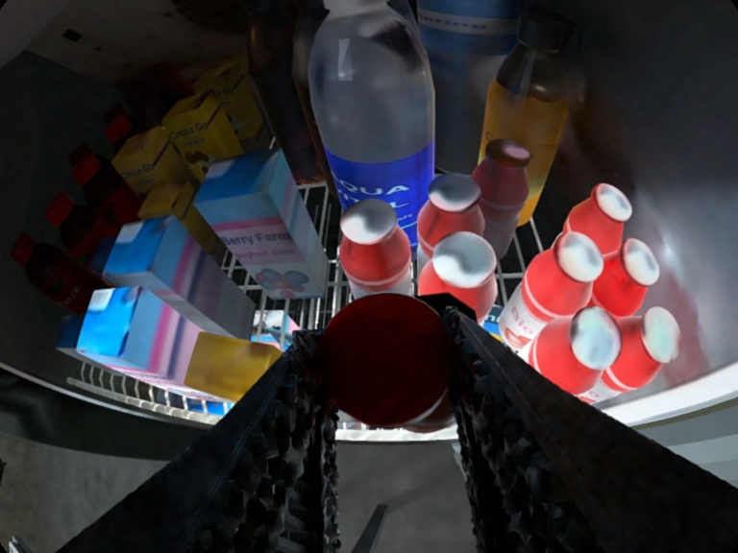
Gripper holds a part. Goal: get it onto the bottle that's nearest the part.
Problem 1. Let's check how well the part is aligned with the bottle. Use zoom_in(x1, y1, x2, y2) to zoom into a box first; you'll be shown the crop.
zoom_in(240, 180, 540, 480)
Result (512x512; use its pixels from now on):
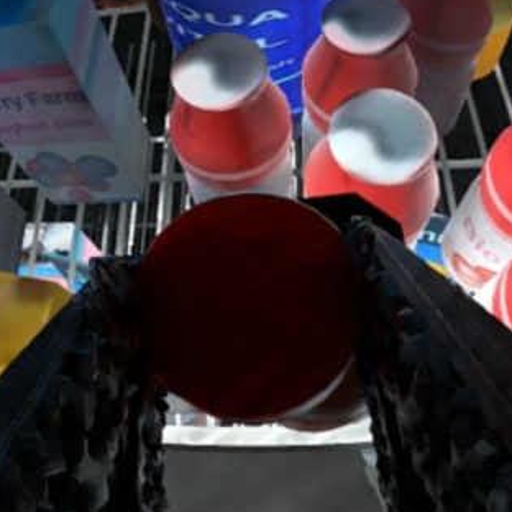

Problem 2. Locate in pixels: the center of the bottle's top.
[336, 257]

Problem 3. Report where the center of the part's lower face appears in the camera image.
[255, 321]

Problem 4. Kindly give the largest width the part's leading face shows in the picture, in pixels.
207 px

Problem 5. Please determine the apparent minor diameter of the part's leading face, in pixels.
199 px

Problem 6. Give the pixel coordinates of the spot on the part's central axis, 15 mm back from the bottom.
[246, 300]

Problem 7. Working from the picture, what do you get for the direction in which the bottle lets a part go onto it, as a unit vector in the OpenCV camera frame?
[0.13, 0.50, 0.86]

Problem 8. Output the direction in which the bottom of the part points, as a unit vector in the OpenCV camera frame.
[0.13, 0.45, 0.89]

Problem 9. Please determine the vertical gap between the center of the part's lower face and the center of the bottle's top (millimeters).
4 mm

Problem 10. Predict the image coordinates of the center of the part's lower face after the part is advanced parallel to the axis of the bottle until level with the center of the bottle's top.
[256, 326]

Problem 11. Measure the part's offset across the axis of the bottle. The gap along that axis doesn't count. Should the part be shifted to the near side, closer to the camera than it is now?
No

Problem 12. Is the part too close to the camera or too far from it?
Too close

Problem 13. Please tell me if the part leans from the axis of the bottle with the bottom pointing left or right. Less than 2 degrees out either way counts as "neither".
neither

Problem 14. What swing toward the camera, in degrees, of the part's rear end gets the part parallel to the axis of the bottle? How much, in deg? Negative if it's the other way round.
-3

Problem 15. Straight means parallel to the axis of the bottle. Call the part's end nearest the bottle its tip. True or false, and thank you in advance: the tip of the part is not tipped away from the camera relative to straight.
False

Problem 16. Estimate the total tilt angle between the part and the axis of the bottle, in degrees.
3 degrees
